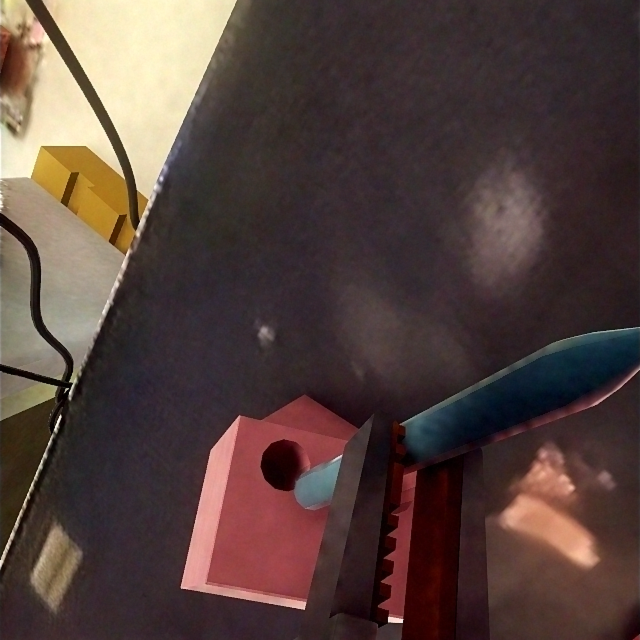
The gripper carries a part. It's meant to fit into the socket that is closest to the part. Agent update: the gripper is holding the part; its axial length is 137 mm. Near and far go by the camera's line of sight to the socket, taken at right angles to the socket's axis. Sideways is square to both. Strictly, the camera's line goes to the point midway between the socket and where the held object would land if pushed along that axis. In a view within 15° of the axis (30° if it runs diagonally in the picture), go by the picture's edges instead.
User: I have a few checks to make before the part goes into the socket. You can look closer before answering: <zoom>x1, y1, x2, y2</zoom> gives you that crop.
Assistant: <zoom>200, 370, 400, 570</zoom>
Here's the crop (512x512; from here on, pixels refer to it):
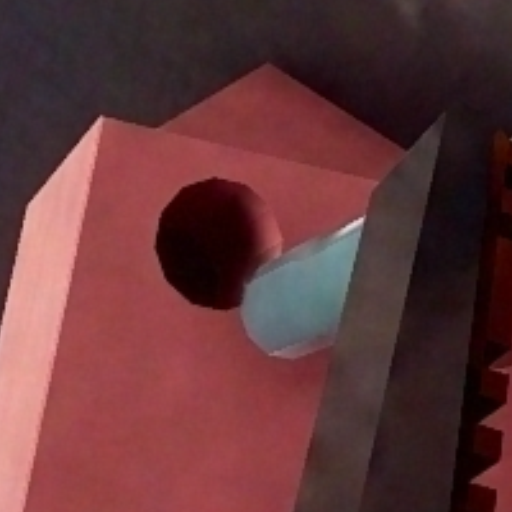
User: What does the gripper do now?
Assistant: Move the part 10 mm toward the top of the picture. Then push it straight in.
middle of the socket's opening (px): (219, 243)
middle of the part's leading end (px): (283, 310)
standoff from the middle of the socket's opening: 7 mm
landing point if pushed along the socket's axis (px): (267, 318)
